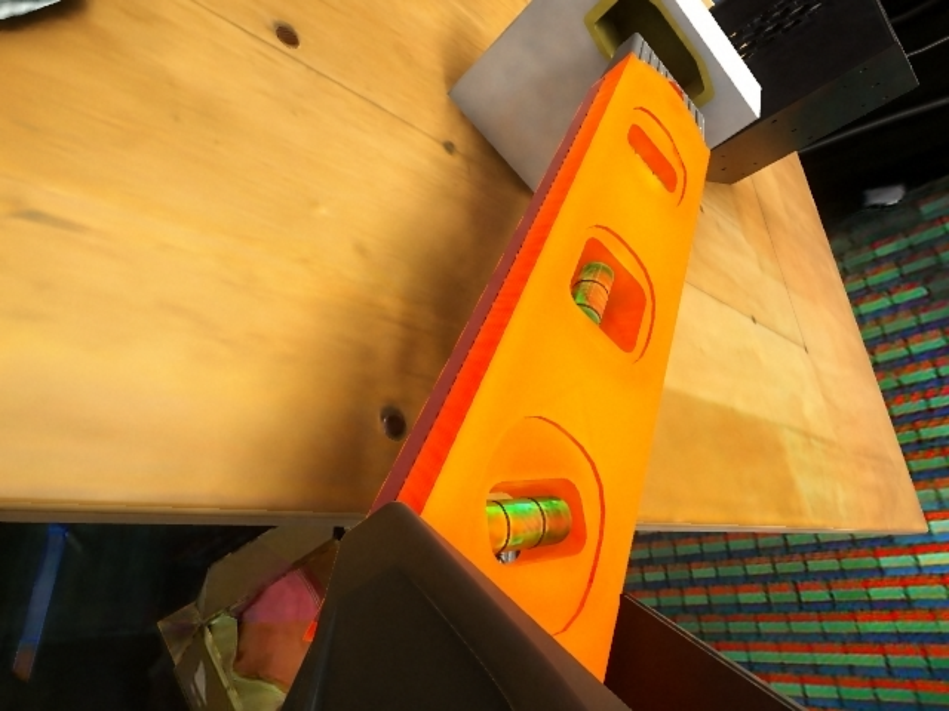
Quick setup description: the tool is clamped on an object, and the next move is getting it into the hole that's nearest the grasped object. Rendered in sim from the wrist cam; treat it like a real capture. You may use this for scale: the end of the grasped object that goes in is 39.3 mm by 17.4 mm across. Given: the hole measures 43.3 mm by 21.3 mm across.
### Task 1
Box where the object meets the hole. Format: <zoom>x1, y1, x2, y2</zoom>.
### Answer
<zoom>440, 0, 920, 480</zoom>
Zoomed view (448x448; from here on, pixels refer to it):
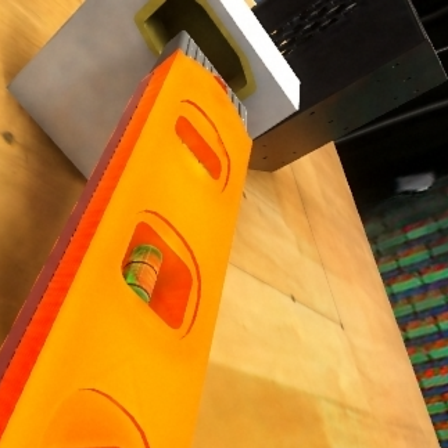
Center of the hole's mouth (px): (196, 52)
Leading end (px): (207, 77)
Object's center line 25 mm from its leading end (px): (196, 107)
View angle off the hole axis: 18 deg
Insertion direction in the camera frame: [0.34, -0.66, 0.67]
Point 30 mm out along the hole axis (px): (184, 80)
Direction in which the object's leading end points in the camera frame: [0.35, -0.71, 0.61]
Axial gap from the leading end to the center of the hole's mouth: 6.0 mm
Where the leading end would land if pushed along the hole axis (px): (209, 71)
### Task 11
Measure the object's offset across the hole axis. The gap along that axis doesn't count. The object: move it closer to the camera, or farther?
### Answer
Closer
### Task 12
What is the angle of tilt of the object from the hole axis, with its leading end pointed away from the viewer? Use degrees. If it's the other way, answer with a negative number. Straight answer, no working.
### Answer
-4
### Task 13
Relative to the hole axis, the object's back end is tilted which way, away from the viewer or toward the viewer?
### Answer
Away
